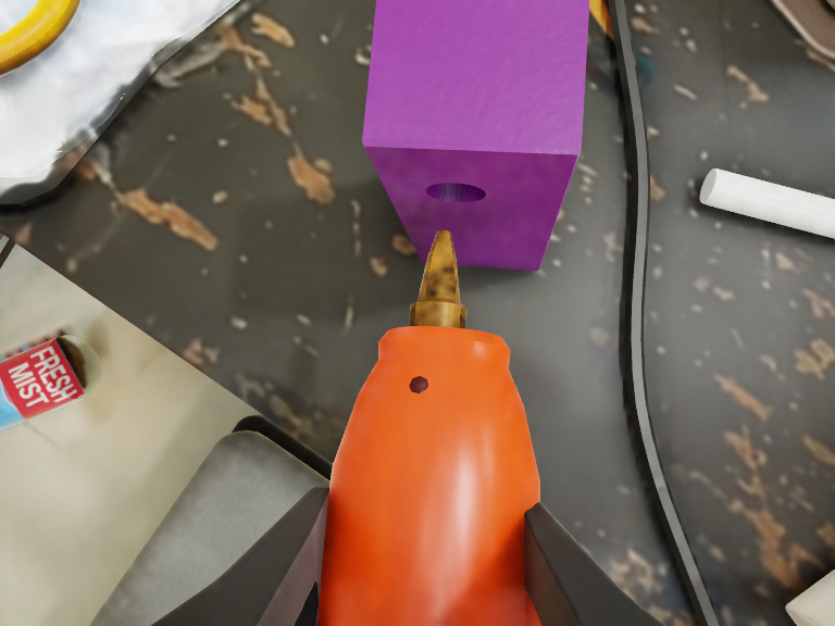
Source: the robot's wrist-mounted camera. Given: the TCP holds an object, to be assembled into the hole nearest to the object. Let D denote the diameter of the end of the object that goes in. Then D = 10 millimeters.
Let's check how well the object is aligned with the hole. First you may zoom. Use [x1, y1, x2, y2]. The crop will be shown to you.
[280, 130, 590, 440]
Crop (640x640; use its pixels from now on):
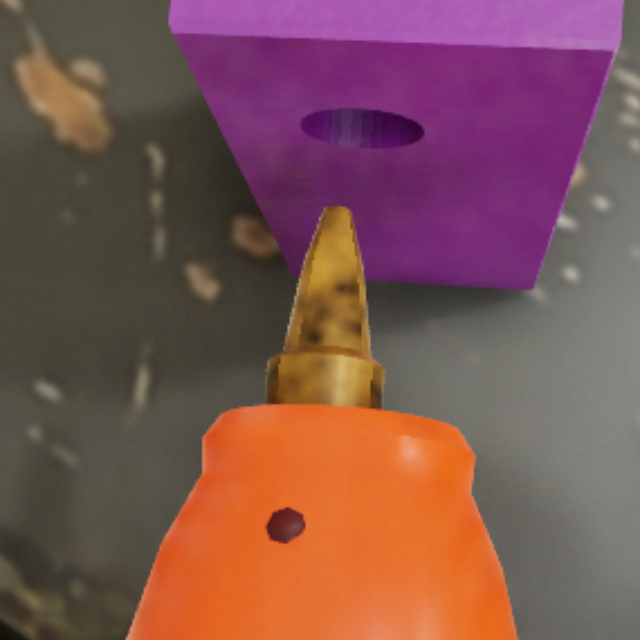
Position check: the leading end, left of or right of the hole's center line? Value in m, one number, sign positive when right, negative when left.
-0.002
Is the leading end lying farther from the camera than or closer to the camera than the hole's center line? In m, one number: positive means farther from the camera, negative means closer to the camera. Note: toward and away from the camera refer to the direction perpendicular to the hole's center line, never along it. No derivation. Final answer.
-0.004
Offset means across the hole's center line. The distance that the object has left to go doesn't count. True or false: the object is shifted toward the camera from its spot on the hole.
True
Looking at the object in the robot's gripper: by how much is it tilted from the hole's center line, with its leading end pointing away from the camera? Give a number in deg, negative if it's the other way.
5
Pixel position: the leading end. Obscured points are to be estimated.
(337, 210)
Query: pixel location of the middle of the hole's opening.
(361, 129)
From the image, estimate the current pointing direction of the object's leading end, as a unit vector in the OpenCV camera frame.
[0.08, -0.98, 0.21]
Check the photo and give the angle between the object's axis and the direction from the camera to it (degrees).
71°
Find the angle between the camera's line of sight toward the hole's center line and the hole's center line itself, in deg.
72°
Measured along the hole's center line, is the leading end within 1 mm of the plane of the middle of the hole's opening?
no
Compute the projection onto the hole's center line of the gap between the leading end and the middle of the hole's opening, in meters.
0.009 m
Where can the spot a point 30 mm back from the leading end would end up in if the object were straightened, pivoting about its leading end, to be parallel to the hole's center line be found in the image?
(308, 557)
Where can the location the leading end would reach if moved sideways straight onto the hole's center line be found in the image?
(354, 222)
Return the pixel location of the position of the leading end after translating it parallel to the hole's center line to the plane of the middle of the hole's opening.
(345, 114)
